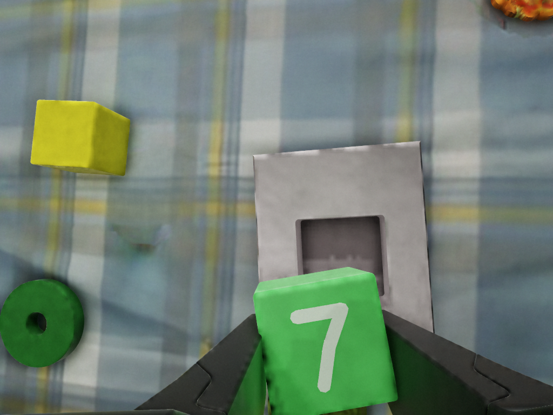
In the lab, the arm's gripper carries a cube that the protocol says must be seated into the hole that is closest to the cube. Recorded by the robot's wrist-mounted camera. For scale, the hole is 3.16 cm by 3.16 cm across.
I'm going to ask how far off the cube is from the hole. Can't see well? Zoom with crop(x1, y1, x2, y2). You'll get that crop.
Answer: crop(180, 145, 450, 415)
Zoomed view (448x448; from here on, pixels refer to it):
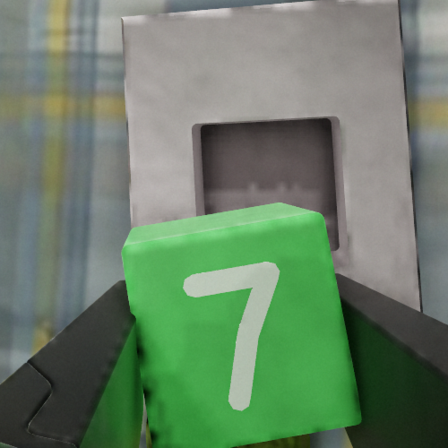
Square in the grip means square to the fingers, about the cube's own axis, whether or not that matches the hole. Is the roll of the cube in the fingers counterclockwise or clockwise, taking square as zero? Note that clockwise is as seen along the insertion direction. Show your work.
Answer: Across its leading end, its midline runs from (142, 307) to (298, 280)
Square in the fingers, that would run from (141, 295) to (299, 291)
So it's rolled about 8° counterclockwise
Answer: counterclockwise
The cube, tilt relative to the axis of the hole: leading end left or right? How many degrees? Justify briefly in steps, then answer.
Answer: Leading end at (220, 293)
30 mm back along its center line: (241, 335)
If it were straight, that would be at (204, 346)
The difference has a component of 36.6 px right
At about 7.09 px/mm, that's 36.6 / 7.09 = 5.2 mm
Its rear end leans asin(5.2 / 30) = 10° that way, so its leading end points left
Answer: left, 10 deg
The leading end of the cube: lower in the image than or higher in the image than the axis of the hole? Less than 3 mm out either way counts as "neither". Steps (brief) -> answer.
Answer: Leading end at (220, 293), hole at (268, 193)
Gap along the axis ≈ 17.2 mm
Pushed straight in, it lands at (226, 273)
Its miss has a component of 81.5 px down in the image
Scale that way ≈ 4.68 px/mm
Offset = 81.5 / 4.68 = 17.4 mm
Answer: lower
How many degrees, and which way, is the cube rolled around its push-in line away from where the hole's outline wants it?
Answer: 7° counterclockwise.
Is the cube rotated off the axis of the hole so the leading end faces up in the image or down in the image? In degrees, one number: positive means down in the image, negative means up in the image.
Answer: 3
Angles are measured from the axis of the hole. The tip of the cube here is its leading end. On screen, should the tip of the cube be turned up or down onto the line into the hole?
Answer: up
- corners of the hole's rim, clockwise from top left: (191, 123), (339, 115), (349, 266), (199, 269)
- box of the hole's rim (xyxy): [191, 115, 349, 269]
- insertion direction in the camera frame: [0.17, 0.05, 0.98]
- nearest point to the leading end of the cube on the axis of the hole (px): (268, 201)
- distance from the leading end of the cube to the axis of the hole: 19.6 mm
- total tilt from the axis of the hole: 10 deg
